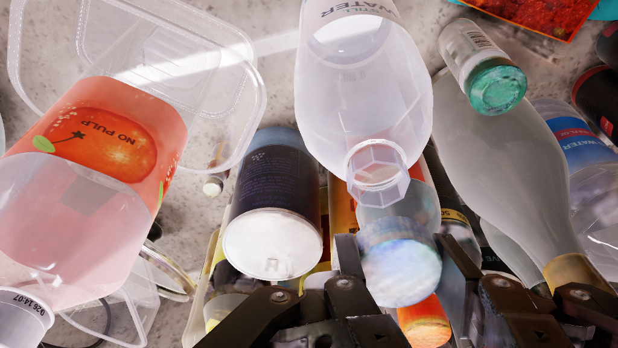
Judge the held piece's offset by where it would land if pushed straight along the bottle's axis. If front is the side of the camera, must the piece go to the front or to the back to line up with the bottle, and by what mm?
To the front, 6.2 mm.

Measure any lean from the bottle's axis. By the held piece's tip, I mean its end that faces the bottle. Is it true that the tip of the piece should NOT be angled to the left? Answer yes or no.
yes

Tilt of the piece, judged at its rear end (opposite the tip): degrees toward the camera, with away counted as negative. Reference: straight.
10°
